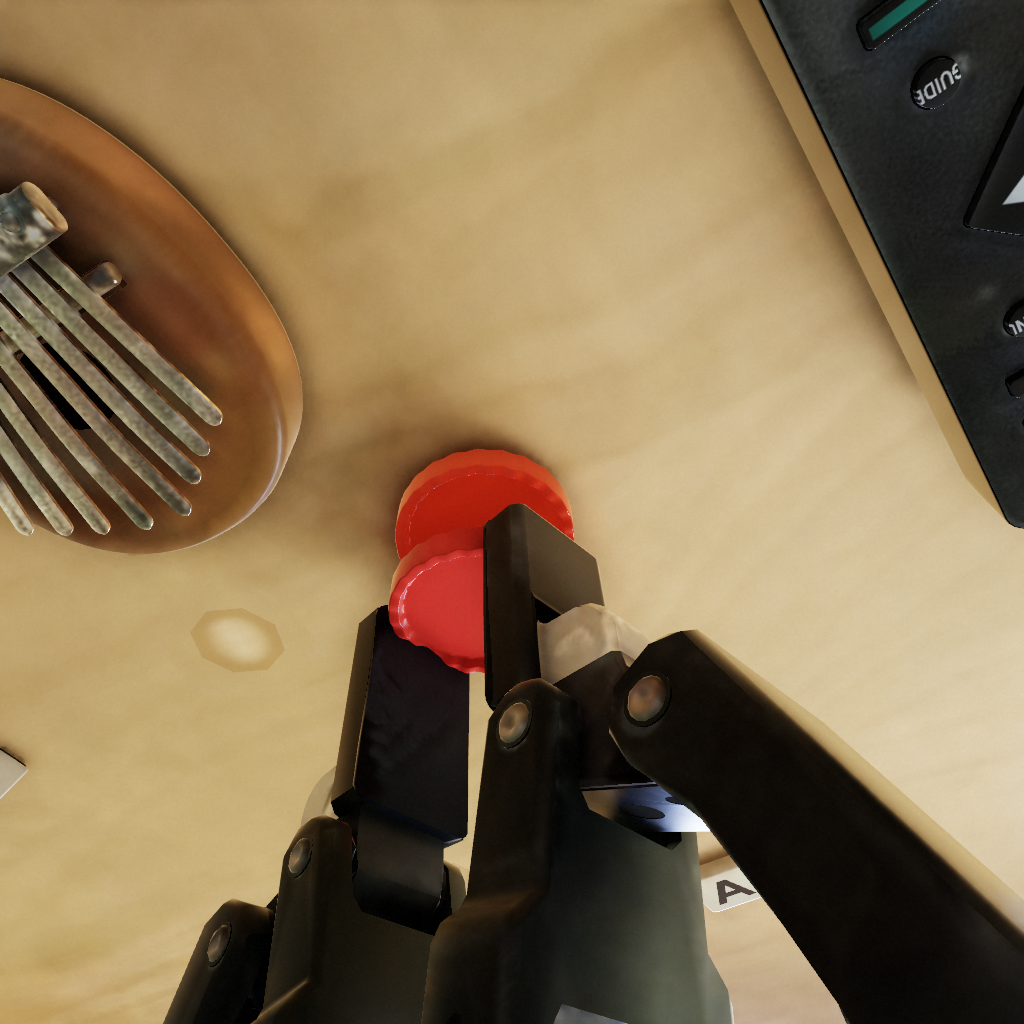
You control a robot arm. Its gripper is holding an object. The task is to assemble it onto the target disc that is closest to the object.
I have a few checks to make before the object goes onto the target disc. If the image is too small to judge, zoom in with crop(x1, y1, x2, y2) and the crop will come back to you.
crop(320, 430, 640, 750)
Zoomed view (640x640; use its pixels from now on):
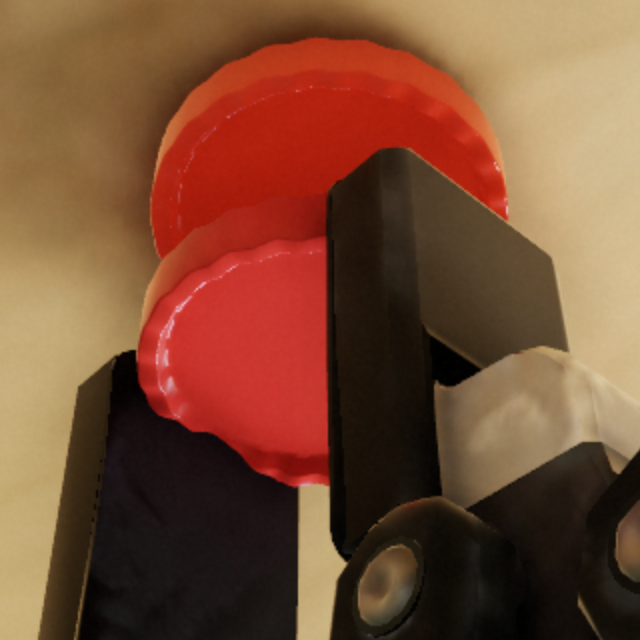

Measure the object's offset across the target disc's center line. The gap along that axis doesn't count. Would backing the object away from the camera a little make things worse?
Yes

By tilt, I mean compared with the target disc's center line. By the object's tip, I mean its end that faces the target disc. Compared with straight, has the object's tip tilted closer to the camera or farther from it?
Closer to the camera.

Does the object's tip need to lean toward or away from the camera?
It needs to lean away from the camera.
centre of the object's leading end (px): x=322, y=323
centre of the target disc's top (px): x=329, y=224
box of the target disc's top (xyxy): [149, 71, 509, 358]
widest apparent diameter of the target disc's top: 360 px
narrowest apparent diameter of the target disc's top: 285 px
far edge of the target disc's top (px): x=327, y=359
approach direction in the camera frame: [-0.02, -0.58, 0.82]
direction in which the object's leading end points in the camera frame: [-0.01, -0.65, 0.76]
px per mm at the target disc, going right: 11.3
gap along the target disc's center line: 4.1 mm
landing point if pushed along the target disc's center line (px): x=322, y=293
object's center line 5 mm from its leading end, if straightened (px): x=321, y=361
